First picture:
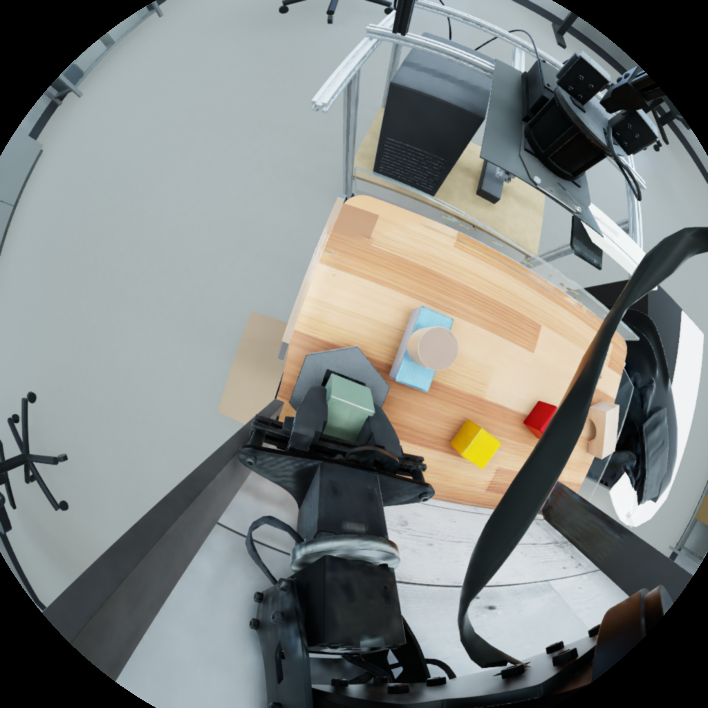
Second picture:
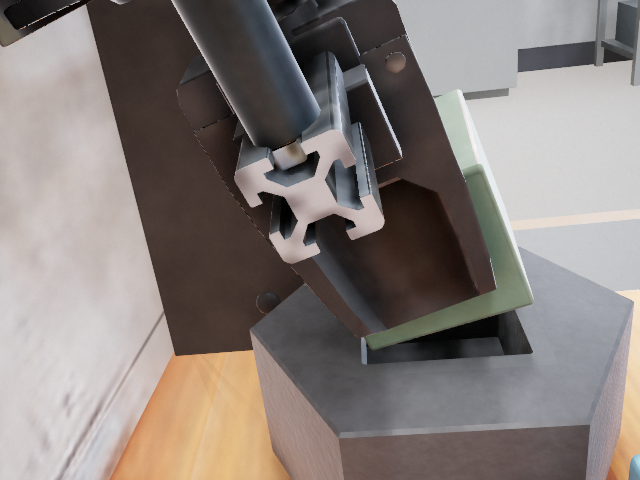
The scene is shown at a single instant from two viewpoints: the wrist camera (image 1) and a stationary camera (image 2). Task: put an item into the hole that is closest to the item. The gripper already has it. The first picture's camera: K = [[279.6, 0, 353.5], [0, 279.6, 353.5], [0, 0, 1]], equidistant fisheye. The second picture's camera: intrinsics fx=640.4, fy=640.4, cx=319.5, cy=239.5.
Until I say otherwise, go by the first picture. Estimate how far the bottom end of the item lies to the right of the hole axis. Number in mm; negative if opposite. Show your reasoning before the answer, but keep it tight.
Leading end at (342, 397), hole at (339, 395)
Gap along the axis ≈ 9.3 mm
Pushed straight in, it lands at (342, 394)
Its miss has a component of 3.3 px to the right
Scale that way ≈ 1.38 px/mm
Offset = 3.3 / 1.38 = 2.4 mm
Final answer: 2.4
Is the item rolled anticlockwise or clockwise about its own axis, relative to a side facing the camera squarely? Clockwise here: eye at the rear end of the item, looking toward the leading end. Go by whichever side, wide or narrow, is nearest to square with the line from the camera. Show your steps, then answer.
Across its leading end, its midline runs from (323, 389) to (361, 404)
Square to the camera, that would run from (321, 397) to (363, 396)
So it's rolled about 26° clockwise
Final answer: Clockwise
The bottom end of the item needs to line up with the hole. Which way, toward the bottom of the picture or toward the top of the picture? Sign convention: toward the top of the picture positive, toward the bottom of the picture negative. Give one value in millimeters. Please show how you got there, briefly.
Leading end at (342, 397), hole at (339, 395)
Gap along the axis ≈ 9.3 mm
Pushed straight in, it lands at (342, 394)
Its miss has a component of 0.6 px toward the top of the picture
Scale that way ≈ 1.35 px/mm
Offset = 0.6 / 1.35 = 0.4 mm
Final answer: -0.4
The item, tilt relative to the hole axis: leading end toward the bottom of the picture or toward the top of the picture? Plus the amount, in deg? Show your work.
Leading end at (342, 397)
20 mm back along its center line: (343, 414)
If it were straight, that would be at (342, 403)
The difference has a component of 10.9 px toward the bottom of the picture
At about 1.54 px/mm, that's 10.9 / 1.54 = 7.1 mm
Its rear end leans asin(7.1 / 20) = 21° that way, so its leading end points toward the top of the picture
Final answer: 21 deg up
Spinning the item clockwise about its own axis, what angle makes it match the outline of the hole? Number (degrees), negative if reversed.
-4
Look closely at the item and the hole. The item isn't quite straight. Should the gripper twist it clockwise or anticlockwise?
anticlockwise
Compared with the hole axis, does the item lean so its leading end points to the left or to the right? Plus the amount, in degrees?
1 deg left
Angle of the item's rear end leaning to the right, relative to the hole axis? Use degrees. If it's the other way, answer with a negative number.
1
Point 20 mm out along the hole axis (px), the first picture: (338, 401)
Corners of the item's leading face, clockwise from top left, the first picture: (331, 372), (370, 388), (352, 419), (315, 405)
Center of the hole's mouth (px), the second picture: (436, 313)
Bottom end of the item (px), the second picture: (442, 277)
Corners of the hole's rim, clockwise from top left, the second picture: (360, 281), (498, 271), (533, 353), (361, 364)
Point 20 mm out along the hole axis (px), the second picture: (432, 221)
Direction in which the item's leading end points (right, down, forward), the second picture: [0.43, 0.75, 0.50]
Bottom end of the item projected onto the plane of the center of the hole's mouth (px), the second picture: (444, 318)
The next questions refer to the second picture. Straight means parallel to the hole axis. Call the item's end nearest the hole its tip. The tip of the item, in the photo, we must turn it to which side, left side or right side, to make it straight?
left
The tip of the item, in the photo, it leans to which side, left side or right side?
right
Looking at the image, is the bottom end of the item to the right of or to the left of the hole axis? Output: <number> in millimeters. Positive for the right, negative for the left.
1.5
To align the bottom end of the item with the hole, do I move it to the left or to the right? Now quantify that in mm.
1.5 mm left
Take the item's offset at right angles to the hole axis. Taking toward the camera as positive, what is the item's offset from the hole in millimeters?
2.0 mm
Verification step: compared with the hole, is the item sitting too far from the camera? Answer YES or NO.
NO
